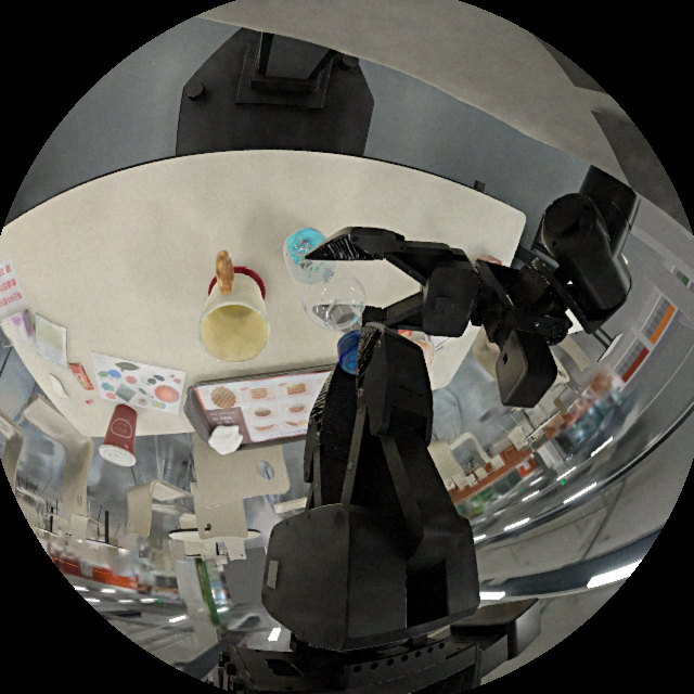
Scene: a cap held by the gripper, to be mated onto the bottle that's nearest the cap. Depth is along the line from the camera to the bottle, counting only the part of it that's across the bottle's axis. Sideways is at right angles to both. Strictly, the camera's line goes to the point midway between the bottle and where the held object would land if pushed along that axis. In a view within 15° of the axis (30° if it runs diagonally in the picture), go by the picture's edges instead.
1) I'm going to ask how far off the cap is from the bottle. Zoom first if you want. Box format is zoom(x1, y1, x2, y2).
zoom(300, 260, 410, 370)
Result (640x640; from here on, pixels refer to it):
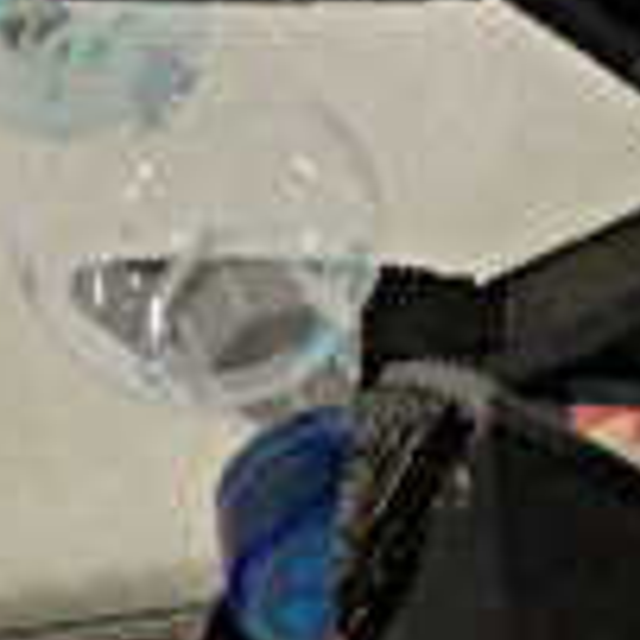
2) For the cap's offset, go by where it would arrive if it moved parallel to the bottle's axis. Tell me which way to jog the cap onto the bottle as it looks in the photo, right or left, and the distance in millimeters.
Right, 2 millimeters
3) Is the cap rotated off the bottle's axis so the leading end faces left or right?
Right
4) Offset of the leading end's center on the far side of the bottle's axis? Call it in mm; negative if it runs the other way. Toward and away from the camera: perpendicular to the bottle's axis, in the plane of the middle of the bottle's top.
-3
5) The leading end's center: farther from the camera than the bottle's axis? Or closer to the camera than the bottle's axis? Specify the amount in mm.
3 mm closer
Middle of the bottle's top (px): [283, 373]
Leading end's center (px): [335, 496]
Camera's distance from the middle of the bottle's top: 20.8 cm
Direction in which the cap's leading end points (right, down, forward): [-0.11, -0.70, 0.71]
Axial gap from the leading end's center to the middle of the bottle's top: 29 mm
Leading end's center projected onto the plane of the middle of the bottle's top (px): [261, 365]
